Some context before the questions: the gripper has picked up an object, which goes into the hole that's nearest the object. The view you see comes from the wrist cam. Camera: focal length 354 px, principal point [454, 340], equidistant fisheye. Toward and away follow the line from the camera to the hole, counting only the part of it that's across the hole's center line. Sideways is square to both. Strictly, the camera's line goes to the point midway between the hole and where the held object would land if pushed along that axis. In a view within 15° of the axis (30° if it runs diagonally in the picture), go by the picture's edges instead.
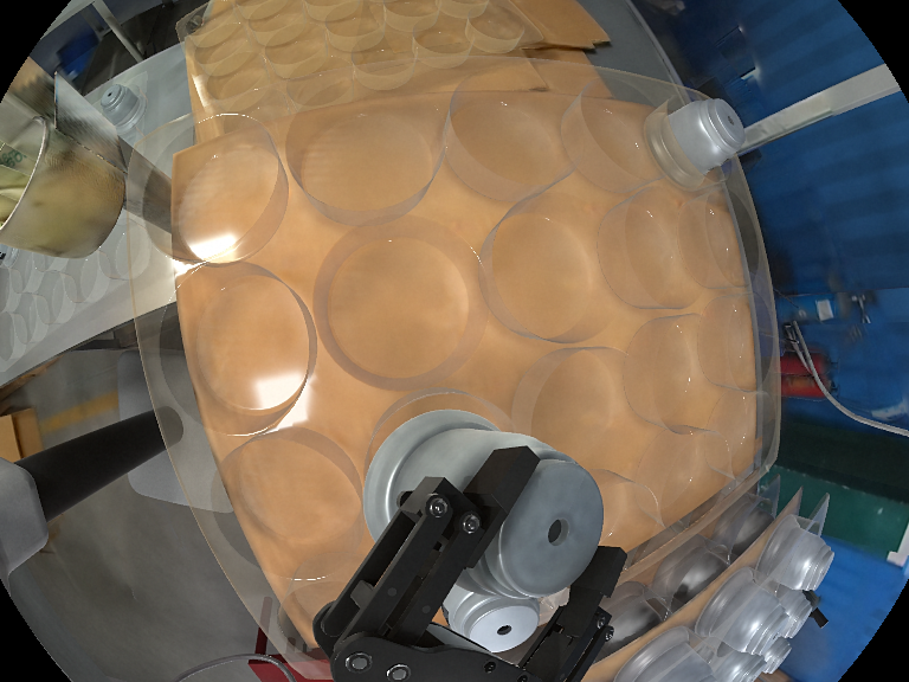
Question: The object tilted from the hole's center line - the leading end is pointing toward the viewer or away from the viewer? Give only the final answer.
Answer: away

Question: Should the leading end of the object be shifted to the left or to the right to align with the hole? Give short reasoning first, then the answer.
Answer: Leading end at [448, 495], hole at [449, 475]
Gap along the axis ≈ 26.8 mm
Pushed straight in, it lands at [439, 476]
Its miss has a component of 8.6 px to the left
Scale that way ≈ 1.67 px/mm
Offset = 8.6 / 1.67 = 5.1 mm
So: right

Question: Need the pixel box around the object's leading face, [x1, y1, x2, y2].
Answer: [362, 409, 518, 574]

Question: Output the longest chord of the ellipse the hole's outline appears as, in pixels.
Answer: 166

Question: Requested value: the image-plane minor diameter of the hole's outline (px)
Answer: 148

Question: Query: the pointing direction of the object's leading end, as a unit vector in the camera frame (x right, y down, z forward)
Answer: [-0.46, 0.21, 0.86]

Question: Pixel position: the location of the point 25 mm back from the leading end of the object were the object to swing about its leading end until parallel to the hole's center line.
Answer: [459, 517]

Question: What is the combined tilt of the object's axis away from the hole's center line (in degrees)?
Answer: 21
